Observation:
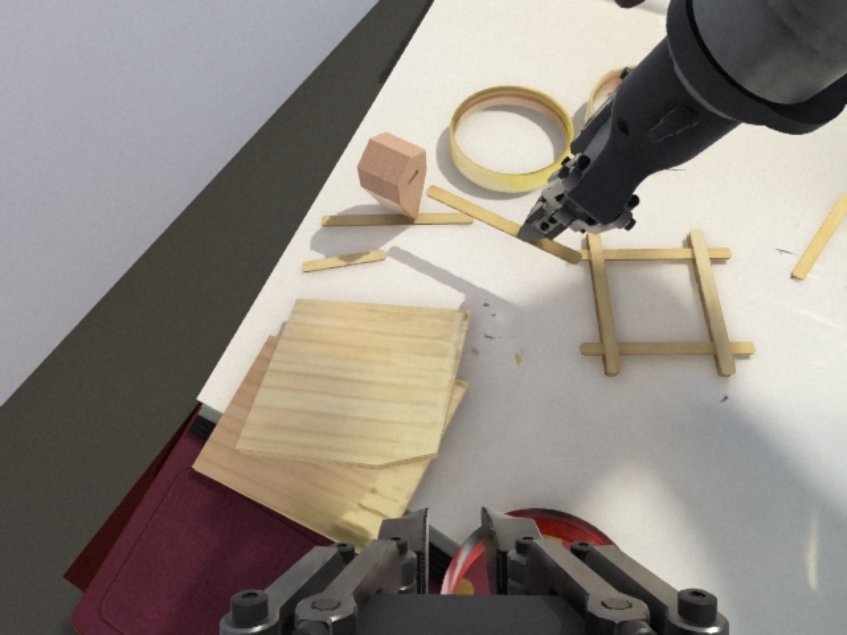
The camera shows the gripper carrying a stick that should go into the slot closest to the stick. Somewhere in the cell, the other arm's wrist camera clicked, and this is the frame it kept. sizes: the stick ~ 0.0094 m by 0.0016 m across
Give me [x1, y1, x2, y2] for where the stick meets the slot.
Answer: [370, 110, 510, 250]
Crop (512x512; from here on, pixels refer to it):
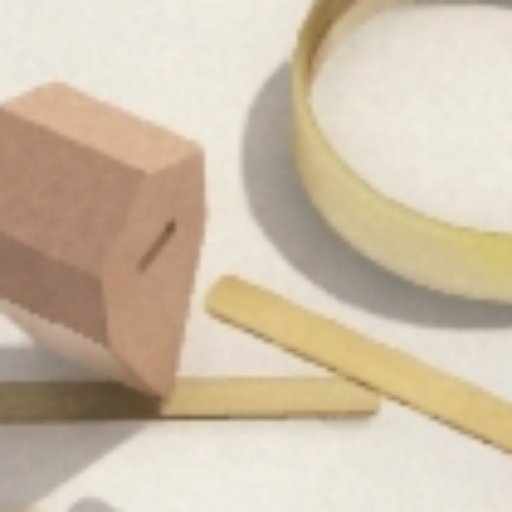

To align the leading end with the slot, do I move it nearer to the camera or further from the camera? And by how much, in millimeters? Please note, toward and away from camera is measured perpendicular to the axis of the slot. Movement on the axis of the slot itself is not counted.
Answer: Hard to tell from this view: somewhere between 13.0 mm nearer and 2.0 mm nearer. I'd look again from closer, or from another side.

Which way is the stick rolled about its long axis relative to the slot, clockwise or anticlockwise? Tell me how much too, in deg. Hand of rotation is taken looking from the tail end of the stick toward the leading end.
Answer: Can't tell exactly from this view: somewhere between 17 deg clockwise and 28 deg anticlockwise. I'd look again from closer, or from another side.
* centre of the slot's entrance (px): (156, 247)
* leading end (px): (211, 290)
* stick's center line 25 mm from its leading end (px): (329, 344)
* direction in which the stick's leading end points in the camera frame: [-0.85, -0.45, 0.27]
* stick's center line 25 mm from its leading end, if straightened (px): (328, 344)
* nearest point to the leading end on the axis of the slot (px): (210, 272)
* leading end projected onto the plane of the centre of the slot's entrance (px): (158, 265)
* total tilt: 0 deg
